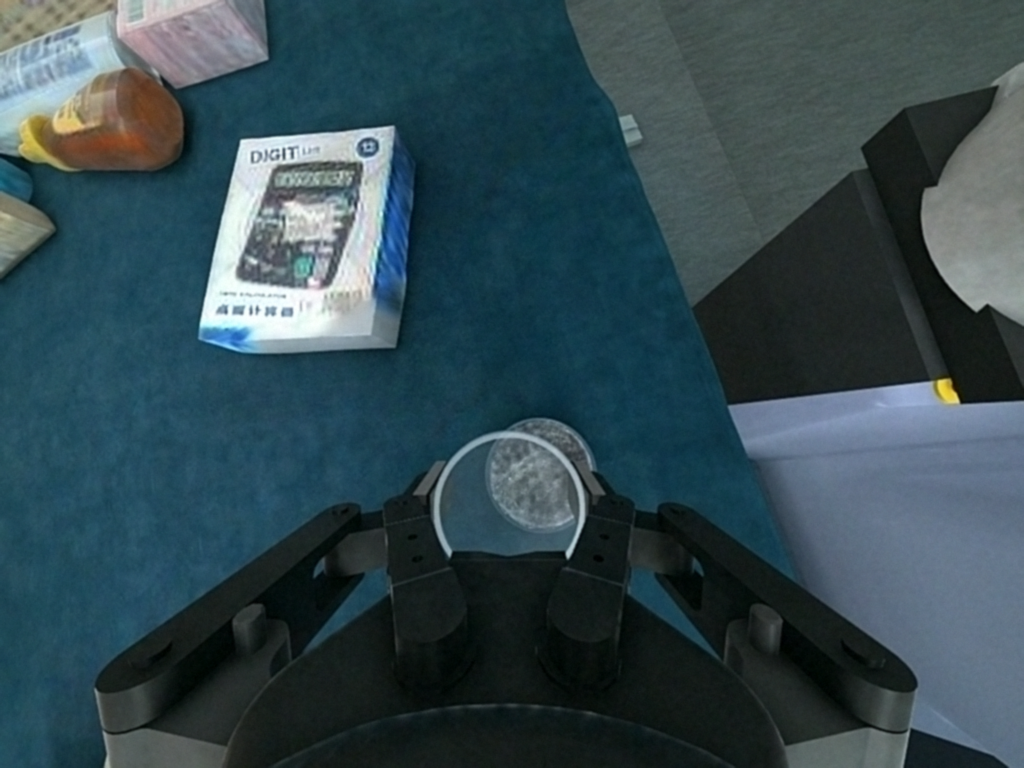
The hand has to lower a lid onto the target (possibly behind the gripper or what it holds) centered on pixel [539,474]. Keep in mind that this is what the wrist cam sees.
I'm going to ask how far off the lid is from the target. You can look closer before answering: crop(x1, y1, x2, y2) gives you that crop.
crop(290, 350, 600, 660)
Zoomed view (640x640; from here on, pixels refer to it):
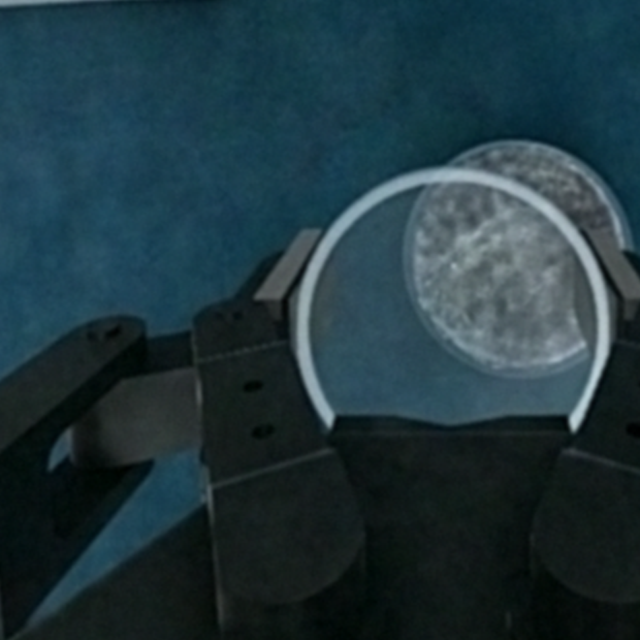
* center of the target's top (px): (515,256)
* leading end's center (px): (453,315)
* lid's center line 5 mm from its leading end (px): (453,323)
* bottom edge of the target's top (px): (517,380)
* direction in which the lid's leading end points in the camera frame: [0.00, 0.06, 1.00]

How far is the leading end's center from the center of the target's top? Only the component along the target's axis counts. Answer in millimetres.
Can't tell exactly from nearly end-on: about 30 to 48 mm. A look from the side would help.
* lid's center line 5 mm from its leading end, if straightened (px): (449,321)
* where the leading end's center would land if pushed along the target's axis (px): (471,282)

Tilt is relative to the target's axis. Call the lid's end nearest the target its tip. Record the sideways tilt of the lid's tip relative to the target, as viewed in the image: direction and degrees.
Left, 7°

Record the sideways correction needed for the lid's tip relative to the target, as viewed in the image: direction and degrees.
Right, 7°

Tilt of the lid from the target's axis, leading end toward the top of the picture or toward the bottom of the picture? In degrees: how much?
4 degrees up

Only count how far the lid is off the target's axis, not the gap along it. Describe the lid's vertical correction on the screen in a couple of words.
Move it up

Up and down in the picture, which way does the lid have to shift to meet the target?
Up
